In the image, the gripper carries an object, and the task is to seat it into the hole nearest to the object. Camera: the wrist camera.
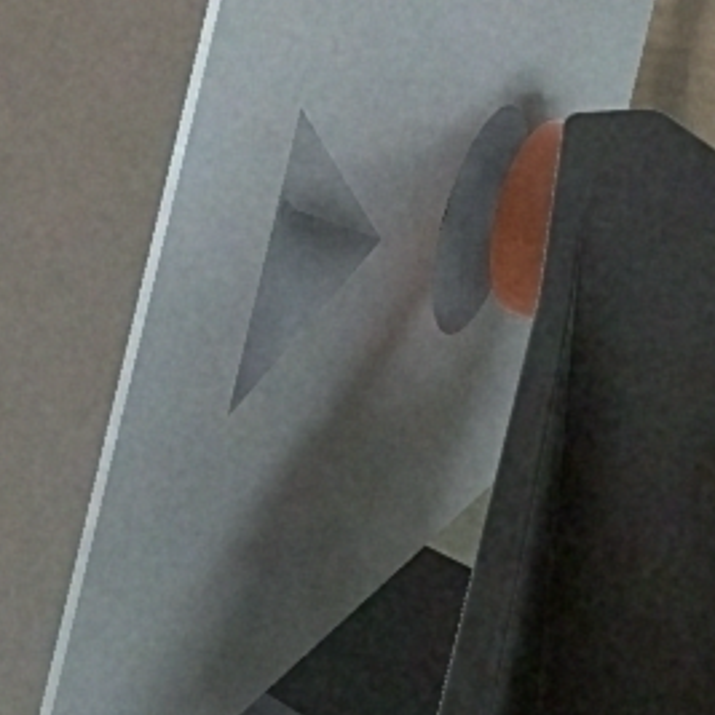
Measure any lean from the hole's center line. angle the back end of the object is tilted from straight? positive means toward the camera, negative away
+8°
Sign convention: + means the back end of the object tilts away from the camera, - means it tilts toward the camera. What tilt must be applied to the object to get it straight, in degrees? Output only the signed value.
+8
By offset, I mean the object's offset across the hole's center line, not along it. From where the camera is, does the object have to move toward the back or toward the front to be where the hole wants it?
front
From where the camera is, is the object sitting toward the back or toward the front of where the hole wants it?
back
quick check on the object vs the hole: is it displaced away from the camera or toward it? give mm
away from the camera, 8.4 mm
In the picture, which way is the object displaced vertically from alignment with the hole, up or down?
Up
